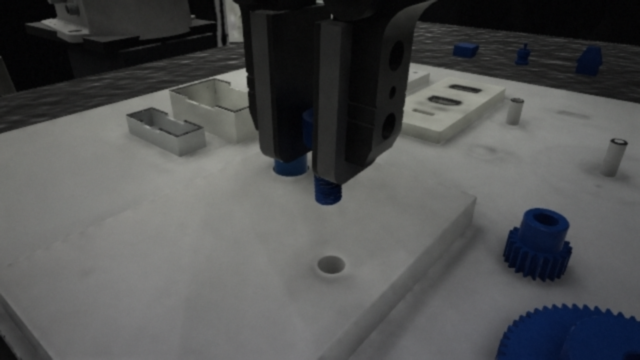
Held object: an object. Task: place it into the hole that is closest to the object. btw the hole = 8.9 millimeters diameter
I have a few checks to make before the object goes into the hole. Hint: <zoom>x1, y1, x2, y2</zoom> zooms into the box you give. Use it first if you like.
<zoom>230, 150, 440, 360</zoom>
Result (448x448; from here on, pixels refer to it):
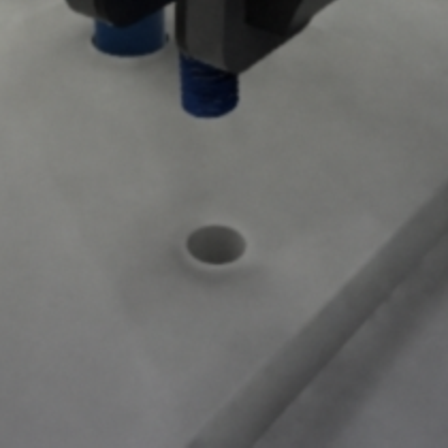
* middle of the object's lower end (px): (210, 103)
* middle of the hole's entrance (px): (216, 243)
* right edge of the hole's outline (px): (245, 243)
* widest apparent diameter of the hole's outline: 58 px
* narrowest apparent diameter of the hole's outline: 37 px
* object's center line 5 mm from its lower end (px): (209, 72)
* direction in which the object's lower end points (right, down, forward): [0.04, 0.85, 0.53]
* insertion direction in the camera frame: [0.00, 0.87, 0.49]
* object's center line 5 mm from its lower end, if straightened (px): (210, 71)
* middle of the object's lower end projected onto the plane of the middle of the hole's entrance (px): (208, 266)
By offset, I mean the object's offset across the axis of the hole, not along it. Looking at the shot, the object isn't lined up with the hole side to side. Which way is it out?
Left
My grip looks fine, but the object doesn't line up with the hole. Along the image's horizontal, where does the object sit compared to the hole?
To the left of it.
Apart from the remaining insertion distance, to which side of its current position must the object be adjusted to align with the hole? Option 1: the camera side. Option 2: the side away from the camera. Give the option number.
2
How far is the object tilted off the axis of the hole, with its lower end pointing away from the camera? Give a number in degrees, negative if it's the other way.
3
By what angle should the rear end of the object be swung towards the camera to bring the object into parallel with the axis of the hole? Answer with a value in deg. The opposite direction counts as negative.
-3
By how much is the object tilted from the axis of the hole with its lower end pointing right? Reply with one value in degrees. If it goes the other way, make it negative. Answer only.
2
